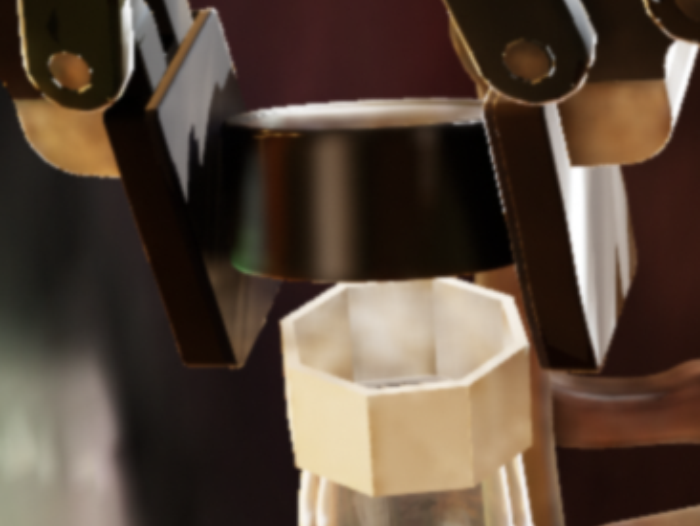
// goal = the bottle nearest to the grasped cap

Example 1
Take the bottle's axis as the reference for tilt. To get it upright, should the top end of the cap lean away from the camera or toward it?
toward
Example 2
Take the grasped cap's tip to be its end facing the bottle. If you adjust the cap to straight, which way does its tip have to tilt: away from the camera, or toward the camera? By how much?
Away from the camera, 18.5 degrees
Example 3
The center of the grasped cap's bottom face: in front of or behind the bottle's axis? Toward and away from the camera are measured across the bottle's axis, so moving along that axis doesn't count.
In front
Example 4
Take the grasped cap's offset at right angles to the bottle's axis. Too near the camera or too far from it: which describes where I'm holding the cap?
Too near the camera.
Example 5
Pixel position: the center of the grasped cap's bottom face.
[379, 261]
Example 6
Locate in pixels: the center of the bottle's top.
[402, 331]
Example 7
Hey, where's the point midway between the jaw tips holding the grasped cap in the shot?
[408, 324]
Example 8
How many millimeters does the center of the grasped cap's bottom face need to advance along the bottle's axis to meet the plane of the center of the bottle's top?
10.6 mm
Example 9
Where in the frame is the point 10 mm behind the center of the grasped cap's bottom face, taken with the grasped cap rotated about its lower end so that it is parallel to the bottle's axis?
[374, 182]
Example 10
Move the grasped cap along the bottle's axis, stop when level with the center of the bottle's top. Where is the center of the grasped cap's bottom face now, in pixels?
[384, 341]
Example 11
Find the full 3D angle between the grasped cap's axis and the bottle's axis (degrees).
18.5
